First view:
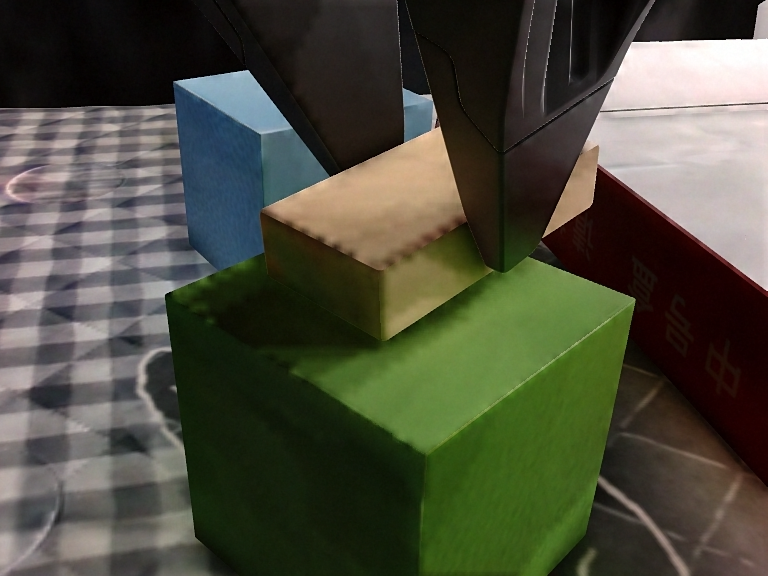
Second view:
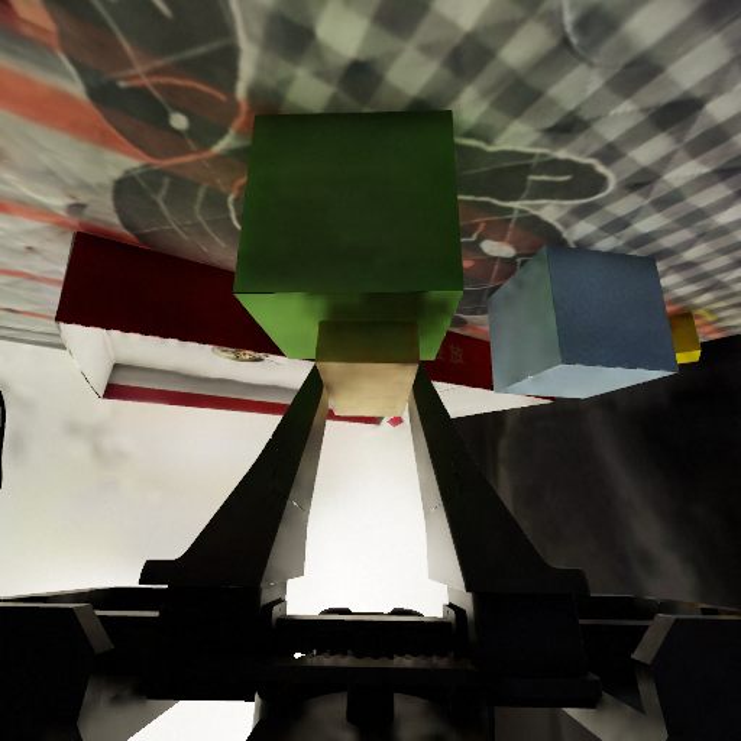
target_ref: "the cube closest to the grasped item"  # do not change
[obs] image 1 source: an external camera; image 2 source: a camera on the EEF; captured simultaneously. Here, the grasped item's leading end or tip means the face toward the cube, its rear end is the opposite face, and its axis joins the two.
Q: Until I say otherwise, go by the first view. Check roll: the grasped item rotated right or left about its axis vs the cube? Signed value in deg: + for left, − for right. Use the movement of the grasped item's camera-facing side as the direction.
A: 1.7

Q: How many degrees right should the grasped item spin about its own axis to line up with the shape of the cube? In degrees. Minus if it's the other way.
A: 1.7

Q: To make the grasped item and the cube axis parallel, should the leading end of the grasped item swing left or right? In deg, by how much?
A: 3.5° left

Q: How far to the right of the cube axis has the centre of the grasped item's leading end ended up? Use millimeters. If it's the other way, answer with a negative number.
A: 6.0

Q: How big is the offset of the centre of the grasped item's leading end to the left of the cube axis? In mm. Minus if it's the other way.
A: -6.0

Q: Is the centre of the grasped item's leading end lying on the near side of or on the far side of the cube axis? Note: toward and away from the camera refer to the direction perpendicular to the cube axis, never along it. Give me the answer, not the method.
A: far side

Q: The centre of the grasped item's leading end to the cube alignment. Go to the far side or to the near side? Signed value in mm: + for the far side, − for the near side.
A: -13.9

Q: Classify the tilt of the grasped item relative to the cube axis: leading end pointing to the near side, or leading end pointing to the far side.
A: far side

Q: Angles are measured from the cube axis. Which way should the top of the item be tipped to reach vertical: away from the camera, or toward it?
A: away
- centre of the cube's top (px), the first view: (403, 294)
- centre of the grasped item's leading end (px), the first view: (439, 239)
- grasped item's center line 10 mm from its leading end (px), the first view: (439, 192)
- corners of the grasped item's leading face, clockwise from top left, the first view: (265, 277), (478, 165), (594, 206), (383, 345)
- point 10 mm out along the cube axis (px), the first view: (405, 244)
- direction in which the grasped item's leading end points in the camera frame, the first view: [0.03, 0.83, 0.56]
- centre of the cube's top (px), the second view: (355, 334)
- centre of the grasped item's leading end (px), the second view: (368, 359)
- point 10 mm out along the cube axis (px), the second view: (354, 362)
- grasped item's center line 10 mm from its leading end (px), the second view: (368, 385)
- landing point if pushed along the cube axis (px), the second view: (369, 348)
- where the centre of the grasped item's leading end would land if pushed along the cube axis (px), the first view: (437, 260)
